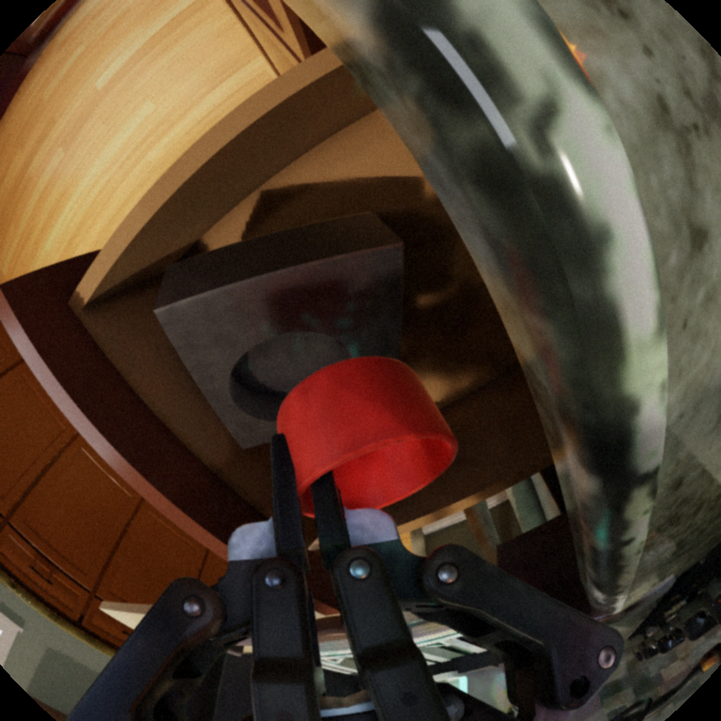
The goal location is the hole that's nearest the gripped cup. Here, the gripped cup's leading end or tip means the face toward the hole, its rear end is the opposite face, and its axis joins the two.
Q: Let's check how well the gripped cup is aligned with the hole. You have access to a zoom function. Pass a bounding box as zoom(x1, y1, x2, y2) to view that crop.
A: zoom(80, 100, 530, 550)
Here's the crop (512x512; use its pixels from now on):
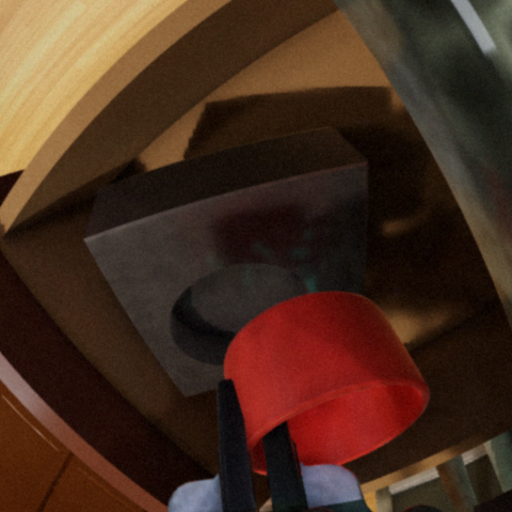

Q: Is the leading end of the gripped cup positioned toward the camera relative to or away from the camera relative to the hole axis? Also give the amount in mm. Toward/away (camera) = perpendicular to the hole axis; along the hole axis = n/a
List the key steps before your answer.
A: Leading end at (305, 347), hole at (243, 321)
Gap along the axis ≈ 30.8 mm
Pushed straight in, it lands at (280, 281)
Its miss has a component of 27.2 px toward the camera
Scale that way ≈ 1.84 px/mm
Offset = 27.2 / 1.84 = 14.8 mm
Final answer: 14.8 mm toward

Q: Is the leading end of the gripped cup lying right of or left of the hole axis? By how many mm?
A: 17.8 mm right

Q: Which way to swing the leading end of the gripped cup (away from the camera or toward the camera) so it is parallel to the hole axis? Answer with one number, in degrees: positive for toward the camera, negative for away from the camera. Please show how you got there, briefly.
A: If it were straight, the gripped cup would be seen about 55° from end-on
It's seen about 56° from end-on
Its rear end leans 56 - 55 = 1° away from the camera, so its leading end points toward the camera
Final answer: -1

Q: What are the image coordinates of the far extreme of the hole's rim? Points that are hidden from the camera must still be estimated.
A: (258, 361)

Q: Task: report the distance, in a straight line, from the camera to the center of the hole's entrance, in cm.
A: 14.4 cm

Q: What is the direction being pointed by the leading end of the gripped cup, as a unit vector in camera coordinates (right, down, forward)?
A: [-0.32, -0.69, 0.65]

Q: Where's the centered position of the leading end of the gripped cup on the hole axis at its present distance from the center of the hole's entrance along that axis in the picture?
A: (260, 388)

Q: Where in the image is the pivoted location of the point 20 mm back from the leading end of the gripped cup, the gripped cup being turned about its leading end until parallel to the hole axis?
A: (327, 402)
